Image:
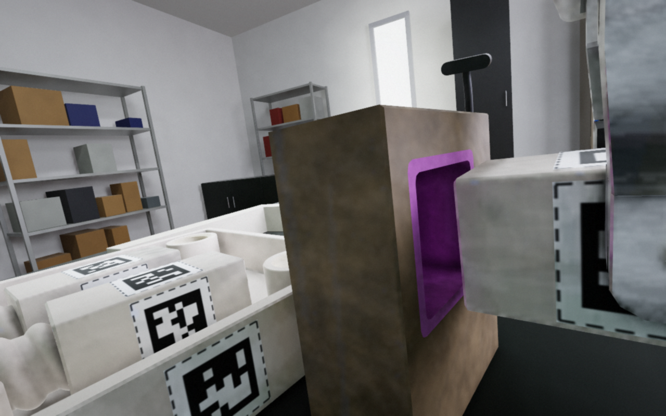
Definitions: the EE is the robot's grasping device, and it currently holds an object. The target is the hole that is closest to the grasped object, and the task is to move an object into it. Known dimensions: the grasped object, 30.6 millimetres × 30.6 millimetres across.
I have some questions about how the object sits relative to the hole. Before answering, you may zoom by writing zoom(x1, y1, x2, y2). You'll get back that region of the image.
zoom(380, 100, 660, 380)
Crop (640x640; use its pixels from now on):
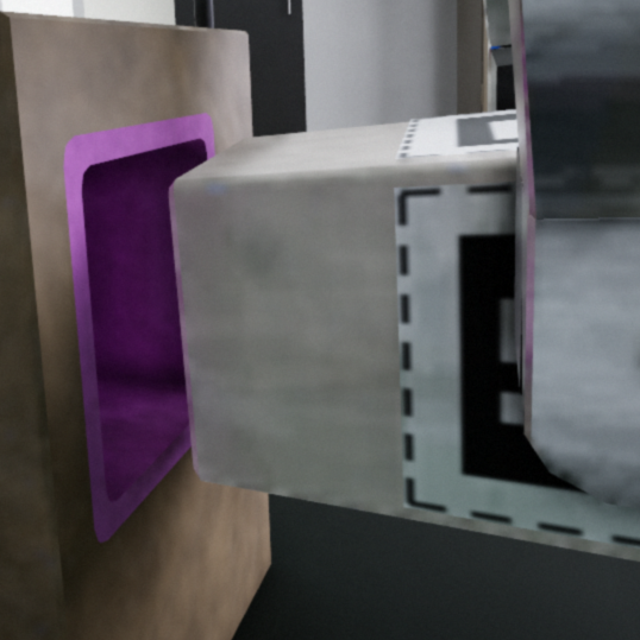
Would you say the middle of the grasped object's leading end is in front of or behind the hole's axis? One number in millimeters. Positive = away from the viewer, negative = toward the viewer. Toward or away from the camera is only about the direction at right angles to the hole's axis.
+5
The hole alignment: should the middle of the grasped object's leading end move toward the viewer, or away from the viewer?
Toward
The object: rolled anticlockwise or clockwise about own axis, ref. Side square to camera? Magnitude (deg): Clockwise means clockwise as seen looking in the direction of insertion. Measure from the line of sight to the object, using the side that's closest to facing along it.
Anticlockwise, 18 degrees
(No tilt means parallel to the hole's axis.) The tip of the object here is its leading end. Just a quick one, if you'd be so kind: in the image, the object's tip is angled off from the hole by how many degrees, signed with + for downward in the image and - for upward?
+2°
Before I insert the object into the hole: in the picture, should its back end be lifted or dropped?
Dropped
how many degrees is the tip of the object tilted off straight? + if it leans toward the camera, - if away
+4°
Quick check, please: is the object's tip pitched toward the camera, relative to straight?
Yes
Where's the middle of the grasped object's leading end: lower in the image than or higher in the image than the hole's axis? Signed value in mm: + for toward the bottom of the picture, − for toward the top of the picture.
-1
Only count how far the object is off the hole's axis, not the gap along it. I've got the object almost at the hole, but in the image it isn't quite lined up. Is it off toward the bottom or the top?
top
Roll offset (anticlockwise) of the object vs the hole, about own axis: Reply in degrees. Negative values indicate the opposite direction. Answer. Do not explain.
+3
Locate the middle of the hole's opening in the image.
[162, 300]
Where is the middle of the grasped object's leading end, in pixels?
[219, 291]
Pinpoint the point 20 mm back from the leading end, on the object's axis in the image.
[450, 297]
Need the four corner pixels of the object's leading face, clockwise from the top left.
[164, 181], [240, 137], [256, 367], [192, 482]
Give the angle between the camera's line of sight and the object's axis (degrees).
76 degrees
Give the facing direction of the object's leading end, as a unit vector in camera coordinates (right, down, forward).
[-0.78, 0.01, 0.62]
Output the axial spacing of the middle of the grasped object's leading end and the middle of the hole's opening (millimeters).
4 mm
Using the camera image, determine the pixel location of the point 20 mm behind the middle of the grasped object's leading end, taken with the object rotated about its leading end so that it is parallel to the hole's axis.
[449, 303]
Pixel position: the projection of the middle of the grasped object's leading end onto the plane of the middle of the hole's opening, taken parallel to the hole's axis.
[179, 289]
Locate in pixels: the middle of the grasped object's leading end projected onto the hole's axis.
[203, 303]
